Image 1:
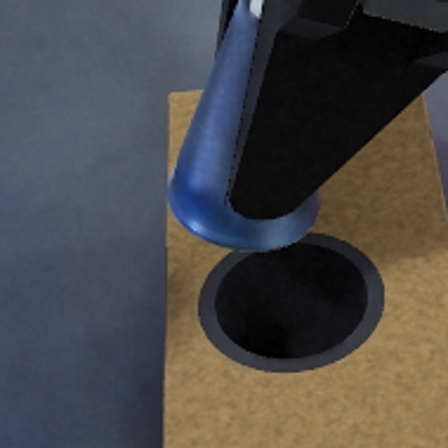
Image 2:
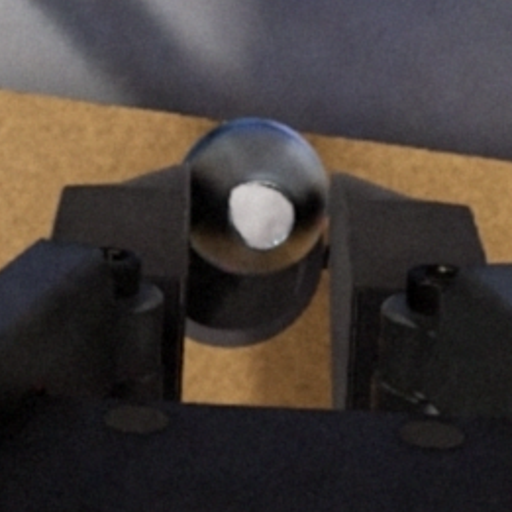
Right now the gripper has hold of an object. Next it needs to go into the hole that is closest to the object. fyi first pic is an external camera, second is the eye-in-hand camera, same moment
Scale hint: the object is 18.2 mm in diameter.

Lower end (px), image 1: (243, 198)
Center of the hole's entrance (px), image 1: (291, 298)
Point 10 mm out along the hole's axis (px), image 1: (284, 244)
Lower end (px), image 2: (251, 196)
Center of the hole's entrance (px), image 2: (229, 250)
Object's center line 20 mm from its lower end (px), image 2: (258, 208)
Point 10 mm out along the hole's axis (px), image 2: (231, 238)
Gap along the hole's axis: 16.8 mm
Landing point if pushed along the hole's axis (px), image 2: (246, 218)
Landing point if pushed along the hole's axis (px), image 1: (257, 292)

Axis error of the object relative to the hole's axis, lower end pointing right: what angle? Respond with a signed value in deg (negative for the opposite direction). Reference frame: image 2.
+0.4

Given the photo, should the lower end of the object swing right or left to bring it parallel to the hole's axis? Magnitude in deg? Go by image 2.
0.4° left

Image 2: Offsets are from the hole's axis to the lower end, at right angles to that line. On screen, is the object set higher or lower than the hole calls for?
higher

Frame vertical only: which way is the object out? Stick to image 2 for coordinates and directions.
Toward the top

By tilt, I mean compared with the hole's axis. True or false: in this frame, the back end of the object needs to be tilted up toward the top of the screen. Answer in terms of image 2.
True

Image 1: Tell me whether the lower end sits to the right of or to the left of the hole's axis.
Left

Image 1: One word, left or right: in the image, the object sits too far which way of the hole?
left
